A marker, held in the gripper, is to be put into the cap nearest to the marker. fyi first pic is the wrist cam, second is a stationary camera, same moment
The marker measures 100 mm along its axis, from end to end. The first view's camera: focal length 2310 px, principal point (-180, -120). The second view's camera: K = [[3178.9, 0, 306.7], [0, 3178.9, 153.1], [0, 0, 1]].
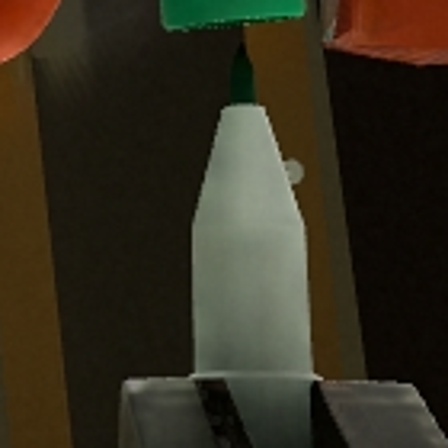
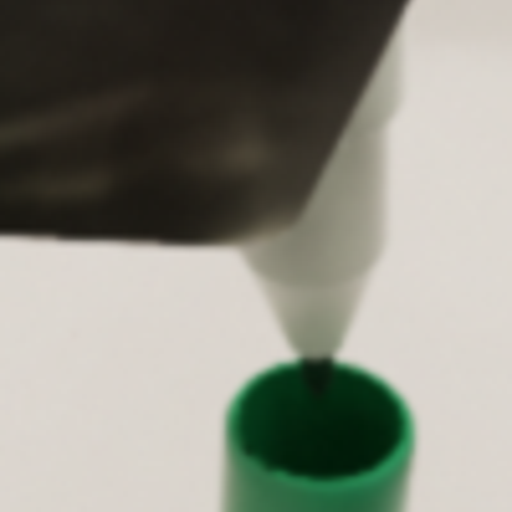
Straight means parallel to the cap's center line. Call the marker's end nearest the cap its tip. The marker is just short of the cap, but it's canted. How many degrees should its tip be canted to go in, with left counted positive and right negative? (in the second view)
+4°
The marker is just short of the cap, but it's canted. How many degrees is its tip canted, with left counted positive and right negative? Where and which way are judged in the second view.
-4°
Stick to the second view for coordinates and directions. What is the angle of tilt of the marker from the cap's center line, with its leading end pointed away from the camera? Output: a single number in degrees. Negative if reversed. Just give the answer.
8
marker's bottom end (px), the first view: (240, 41)
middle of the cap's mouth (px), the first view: (234, 22)
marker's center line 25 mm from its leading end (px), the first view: (253, 380)
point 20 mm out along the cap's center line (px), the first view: (263, 290)
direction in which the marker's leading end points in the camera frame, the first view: [0.01, -0.97, 0.24]
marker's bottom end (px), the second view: (318, 398)
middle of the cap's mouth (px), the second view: (320, 421)
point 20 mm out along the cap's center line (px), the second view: (344, 141)
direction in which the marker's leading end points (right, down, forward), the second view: [0.03, 0.69, 0.72]
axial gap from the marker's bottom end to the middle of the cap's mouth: 1.4 mm
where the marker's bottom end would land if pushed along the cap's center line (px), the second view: (316, 417)
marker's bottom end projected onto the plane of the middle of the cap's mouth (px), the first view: (238, 22)
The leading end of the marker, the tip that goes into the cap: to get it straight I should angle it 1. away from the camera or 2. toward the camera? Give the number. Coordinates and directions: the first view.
2
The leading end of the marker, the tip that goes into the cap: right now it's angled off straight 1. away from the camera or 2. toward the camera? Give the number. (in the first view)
1
